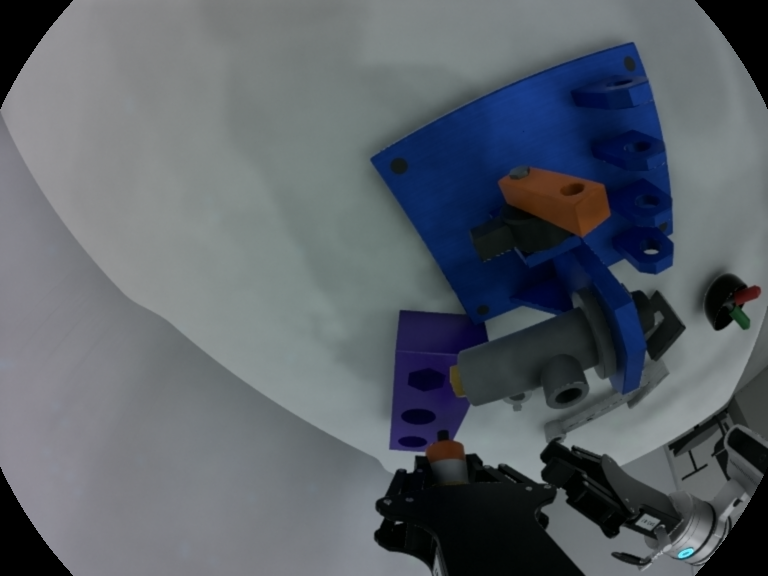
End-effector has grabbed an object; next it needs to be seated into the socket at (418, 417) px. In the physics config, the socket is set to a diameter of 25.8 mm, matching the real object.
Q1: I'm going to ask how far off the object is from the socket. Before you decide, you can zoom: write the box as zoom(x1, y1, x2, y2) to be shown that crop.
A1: zoom(370, 360, 520, 510)
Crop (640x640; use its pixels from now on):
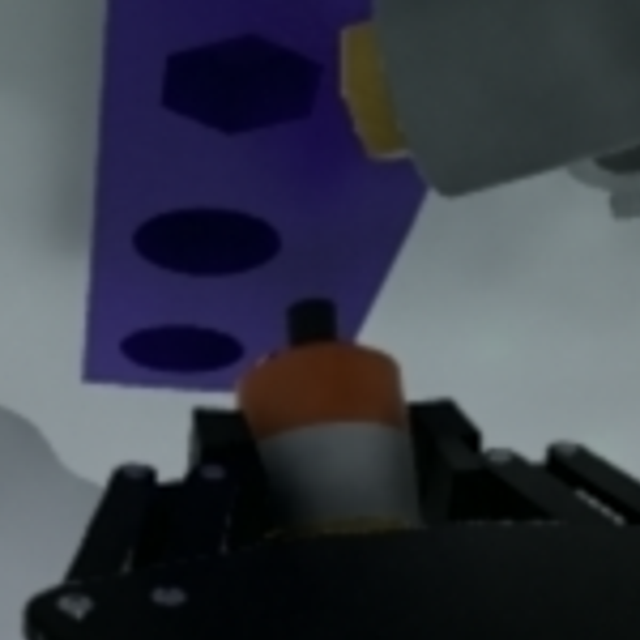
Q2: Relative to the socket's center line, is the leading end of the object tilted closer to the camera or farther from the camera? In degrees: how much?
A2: farther, 3 degrees
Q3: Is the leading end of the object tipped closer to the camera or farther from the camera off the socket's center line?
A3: farther
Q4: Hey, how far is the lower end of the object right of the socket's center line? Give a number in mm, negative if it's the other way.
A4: 18.0
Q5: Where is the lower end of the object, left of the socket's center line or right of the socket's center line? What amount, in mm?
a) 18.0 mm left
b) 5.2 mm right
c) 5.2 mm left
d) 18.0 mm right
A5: d
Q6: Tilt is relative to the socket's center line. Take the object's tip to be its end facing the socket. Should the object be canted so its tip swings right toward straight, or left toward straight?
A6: Right
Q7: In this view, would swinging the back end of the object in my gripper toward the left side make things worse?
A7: No
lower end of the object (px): (310, 308)
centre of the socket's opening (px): (206, 243)
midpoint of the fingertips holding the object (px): (317, 445)
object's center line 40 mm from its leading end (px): (331, 524)
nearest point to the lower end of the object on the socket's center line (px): (203, 303)
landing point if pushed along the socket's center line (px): (310, 248)
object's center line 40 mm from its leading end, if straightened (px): (308, 529)
